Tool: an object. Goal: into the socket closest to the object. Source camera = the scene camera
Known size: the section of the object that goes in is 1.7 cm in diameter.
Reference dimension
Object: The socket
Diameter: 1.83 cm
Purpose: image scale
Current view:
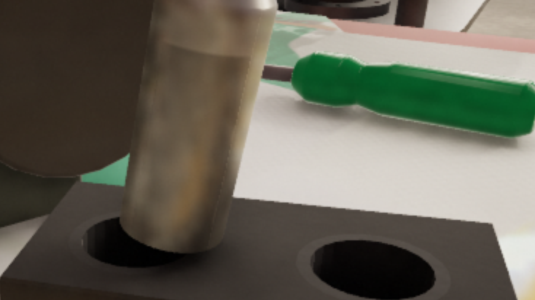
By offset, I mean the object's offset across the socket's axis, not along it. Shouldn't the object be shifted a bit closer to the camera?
No

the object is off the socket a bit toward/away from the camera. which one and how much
toward, 1.2 mm

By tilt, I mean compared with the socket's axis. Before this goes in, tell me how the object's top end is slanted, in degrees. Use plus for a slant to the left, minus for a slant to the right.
-8°

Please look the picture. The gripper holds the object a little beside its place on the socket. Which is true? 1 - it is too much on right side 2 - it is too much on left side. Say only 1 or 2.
1

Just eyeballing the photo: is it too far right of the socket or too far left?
It's too far right.
